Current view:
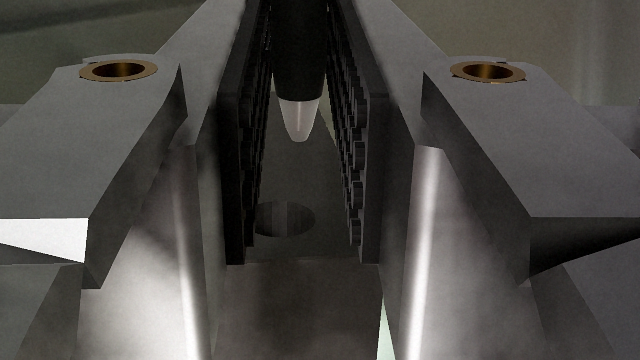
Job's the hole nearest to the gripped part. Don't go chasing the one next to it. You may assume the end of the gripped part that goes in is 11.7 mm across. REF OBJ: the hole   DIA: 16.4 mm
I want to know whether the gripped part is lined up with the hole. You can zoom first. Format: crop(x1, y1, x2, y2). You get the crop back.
crop(160, 0, 470, 310)
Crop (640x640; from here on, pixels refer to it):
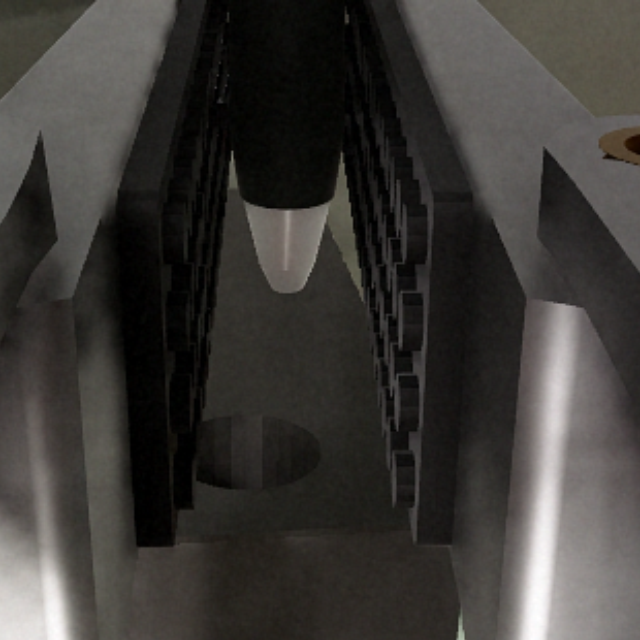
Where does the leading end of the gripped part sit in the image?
(287, 288)
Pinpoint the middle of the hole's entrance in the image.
(246, 450)
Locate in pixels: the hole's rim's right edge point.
(322, 451)
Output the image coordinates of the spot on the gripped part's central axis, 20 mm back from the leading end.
(287, 97)
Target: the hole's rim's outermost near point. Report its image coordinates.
(244, 490)
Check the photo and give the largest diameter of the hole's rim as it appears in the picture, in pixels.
153 px
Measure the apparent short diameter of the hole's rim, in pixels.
75 px
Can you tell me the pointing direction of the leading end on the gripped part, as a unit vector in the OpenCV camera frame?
[-0.01, 0.90, 0.43]
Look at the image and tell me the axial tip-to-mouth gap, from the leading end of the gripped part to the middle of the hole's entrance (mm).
18.0 mm
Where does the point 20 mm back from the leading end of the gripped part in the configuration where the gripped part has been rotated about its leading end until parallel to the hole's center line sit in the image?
(291, 97)
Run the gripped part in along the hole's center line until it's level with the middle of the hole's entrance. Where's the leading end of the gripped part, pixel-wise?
(283, 439)
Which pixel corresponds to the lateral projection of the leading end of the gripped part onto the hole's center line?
(247, 296)
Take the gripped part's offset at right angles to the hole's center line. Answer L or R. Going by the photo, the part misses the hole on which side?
R
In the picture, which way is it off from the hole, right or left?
right
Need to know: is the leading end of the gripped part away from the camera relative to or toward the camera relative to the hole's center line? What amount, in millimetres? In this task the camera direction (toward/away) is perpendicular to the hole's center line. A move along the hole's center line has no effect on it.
away, 2.5 mm
